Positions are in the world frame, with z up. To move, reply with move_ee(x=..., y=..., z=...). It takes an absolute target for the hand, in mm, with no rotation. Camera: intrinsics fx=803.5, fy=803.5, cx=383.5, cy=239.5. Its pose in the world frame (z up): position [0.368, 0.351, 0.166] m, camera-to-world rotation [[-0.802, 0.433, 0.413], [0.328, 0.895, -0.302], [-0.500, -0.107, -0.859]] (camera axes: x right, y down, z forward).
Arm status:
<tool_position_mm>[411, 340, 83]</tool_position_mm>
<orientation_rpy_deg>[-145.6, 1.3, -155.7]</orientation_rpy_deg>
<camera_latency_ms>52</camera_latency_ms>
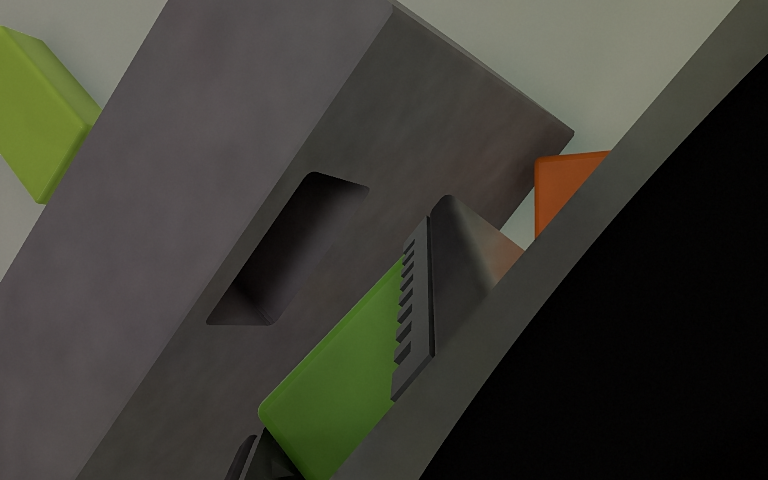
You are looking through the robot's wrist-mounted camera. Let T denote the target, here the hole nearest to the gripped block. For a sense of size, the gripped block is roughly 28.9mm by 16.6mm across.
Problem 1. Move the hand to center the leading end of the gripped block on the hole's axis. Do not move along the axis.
move_ee(x=417, y=343, z=67)

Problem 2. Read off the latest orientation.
[-145.6, 1.3, -155.7]
